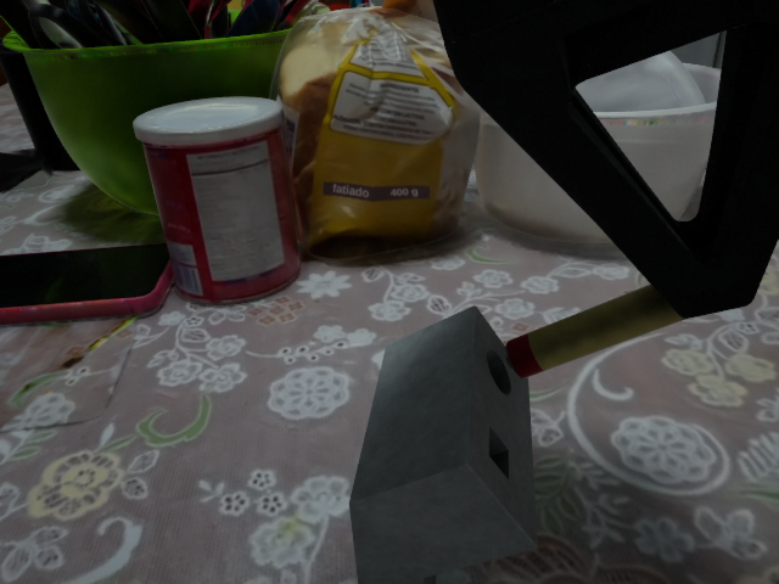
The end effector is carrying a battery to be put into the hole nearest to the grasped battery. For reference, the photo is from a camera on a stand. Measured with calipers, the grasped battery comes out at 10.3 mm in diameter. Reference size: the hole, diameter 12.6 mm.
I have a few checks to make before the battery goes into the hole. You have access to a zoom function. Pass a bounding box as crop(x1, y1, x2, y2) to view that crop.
crop(440, 260, 710, 530)
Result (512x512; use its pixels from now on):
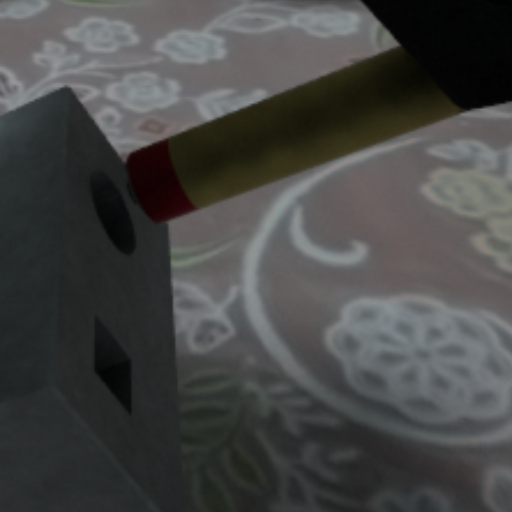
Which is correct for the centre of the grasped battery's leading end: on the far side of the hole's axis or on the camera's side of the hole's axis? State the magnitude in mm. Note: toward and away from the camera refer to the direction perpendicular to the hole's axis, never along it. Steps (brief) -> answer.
Leading end at (132, 193), hole at (113, 211)
Gap along the axis ≈ 4.7 mm
Pushed straight in, it lands at (102, 205)
Its miss has a component of 7.4 px towards the camera
Scale that way ≈ 2.38 px/mm
Offset = 7.4 / 2.38 = 3.1 mm
Answer: 3.1 mm to the camera's side
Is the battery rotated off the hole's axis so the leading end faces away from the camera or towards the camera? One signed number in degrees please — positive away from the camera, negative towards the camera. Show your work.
If it were straight, the battery would be seen about 72° from end-on
It's seen about 74° from end-on
Its rear end leans 74 - 72 = 2° away from the camera, so its leading end points towards the camera
Answer: -2
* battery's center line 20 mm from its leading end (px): (273, 138)
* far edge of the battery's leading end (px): (141, 189)
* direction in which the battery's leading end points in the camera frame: [-0.83, 0.39, 0.40]
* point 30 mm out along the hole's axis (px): (320, 129)
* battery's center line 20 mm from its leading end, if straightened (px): (272, 136)
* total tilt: 2°
